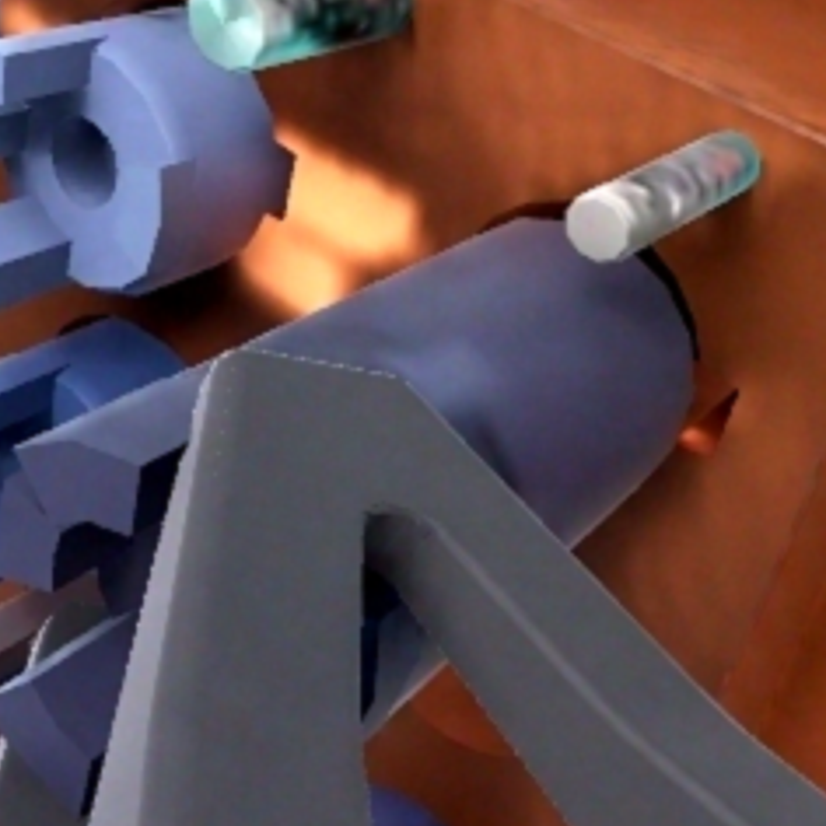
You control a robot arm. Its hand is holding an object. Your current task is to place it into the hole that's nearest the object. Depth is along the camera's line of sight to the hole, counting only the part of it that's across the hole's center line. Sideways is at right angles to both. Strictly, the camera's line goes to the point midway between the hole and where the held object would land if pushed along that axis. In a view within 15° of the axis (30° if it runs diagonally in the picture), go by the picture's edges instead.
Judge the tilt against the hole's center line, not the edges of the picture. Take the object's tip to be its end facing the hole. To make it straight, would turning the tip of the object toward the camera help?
Yes
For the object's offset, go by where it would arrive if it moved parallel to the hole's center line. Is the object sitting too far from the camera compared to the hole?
No
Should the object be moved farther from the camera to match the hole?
Yes
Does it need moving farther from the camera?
Yes.
